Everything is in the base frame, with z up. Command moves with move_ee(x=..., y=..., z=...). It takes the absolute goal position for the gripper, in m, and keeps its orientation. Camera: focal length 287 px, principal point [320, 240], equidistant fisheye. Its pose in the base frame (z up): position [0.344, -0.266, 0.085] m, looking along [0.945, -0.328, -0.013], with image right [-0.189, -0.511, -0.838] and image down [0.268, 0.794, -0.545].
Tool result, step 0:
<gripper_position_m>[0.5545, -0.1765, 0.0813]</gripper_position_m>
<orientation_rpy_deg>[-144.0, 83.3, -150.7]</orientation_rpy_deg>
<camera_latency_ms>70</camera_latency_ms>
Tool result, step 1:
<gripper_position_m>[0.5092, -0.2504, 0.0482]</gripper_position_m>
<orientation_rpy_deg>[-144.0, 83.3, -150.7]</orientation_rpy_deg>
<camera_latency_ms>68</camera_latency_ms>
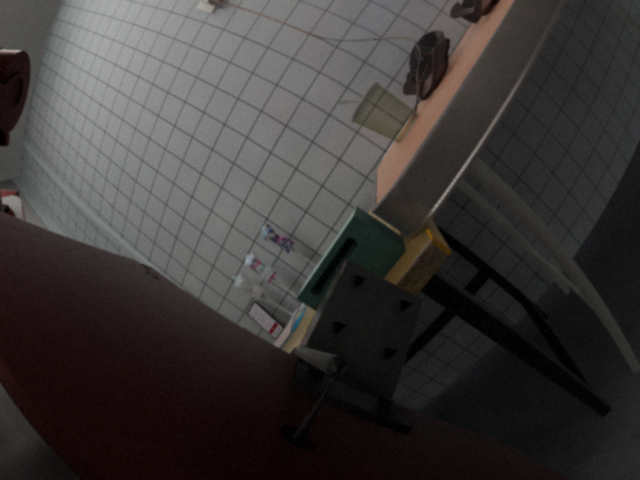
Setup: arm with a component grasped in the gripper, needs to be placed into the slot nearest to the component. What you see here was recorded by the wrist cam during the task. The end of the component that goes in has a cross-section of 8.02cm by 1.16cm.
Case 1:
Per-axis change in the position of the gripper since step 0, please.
[-0.0453, -0.0739, -0.0331]
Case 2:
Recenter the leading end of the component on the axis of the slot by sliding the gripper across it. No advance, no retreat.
move_ee(x=0.5045, y=-0.2557, z=0.0582)
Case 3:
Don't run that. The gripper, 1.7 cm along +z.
move_ee(x=0.5092, y=-0.2504, z=0.0652)
